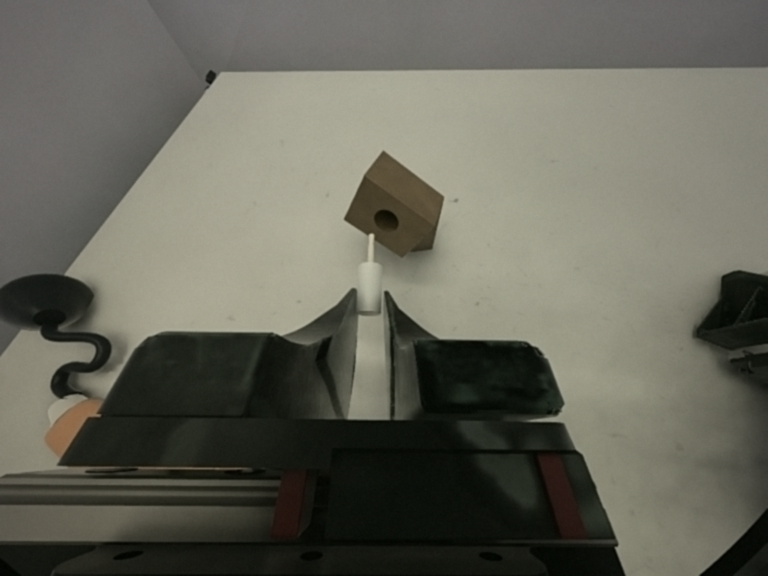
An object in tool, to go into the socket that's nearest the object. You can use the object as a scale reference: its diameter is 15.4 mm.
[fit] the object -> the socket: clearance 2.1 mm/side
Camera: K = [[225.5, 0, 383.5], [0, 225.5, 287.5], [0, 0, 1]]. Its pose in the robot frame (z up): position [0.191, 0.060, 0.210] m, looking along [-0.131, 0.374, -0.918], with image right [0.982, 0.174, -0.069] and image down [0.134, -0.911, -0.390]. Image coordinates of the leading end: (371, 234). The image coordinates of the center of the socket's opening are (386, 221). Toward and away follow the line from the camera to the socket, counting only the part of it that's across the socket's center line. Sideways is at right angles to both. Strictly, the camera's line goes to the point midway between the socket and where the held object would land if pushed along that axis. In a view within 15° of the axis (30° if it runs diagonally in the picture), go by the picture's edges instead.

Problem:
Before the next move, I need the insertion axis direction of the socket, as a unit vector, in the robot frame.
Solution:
[0.14, 0.96, -0.24]

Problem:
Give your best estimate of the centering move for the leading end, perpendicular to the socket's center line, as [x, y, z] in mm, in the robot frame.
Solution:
[3.7, -1.3, -3.0]

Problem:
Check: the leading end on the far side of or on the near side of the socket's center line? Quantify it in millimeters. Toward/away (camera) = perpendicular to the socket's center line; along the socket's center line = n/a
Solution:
Near side, 1.3 mm

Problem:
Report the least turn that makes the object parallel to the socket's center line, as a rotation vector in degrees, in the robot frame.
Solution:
[-19, -1, -17]

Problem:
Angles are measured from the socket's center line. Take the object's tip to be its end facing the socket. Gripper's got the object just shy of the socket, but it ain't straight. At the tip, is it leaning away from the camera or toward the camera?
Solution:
Toward

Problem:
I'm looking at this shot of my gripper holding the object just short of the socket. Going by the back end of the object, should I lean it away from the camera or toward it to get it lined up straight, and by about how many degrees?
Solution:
Toward the camera, 11°

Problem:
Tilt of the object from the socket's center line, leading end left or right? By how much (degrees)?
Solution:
Left, 23°

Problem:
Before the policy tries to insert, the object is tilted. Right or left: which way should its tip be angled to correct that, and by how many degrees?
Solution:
Right, 23 degrees

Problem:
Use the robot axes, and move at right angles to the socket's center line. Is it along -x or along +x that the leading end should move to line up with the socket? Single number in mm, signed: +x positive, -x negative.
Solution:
+3.7

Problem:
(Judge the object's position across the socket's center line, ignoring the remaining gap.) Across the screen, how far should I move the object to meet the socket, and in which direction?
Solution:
4.8 mm to the right

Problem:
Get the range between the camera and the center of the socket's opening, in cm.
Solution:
17.7 cm

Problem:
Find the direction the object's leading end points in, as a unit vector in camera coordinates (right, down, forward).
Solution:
[0.01, -0.95, 0.31]

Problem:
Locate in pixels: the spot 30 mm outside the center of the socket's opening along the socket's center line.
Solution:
(372, 247)

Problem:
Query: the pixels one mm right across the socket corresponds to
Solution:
1.3

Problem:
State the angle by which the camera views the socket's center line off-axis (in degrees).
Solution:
41°

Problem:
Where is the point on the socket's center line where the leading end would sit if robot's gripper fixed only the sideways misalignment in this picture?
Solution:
(376, 238)

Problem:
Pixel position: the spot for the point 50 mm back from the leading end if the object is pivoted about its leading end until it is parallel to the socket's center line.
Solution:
(340, 289)

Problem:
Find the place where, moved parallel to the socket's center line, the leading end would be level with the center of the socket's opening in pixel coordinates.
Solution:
(381, 216)
